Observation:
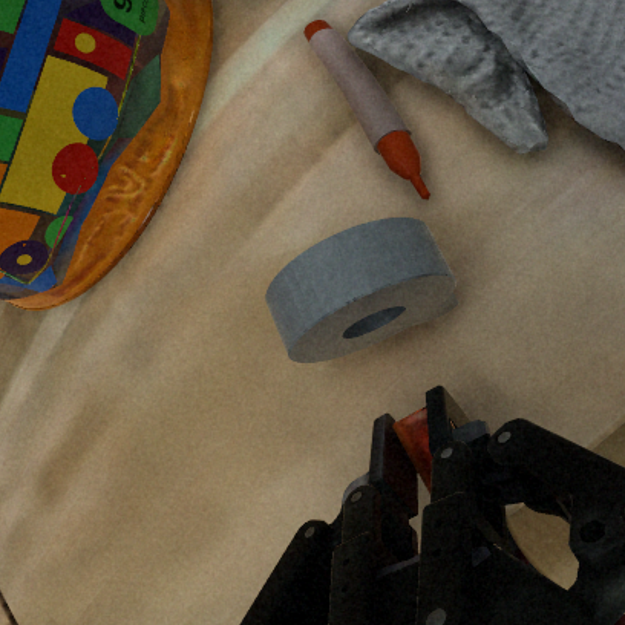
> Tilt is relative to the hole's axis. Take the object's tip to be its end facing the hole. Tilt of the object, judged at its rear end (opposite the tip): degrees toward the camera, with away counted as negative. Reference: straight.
-7°

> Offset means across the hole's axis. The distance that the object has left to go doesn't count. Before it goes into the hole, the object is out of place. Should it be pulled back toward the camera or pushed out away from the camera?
Pulled back

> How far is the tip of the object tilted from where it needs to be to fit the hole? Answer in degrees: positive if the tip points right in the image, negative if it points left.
-3°

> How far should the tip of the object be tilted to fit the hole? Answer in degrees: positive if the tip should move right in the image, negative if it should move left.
+3°

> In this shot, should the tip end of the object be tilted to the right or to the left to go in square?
It should be tilted to the right.
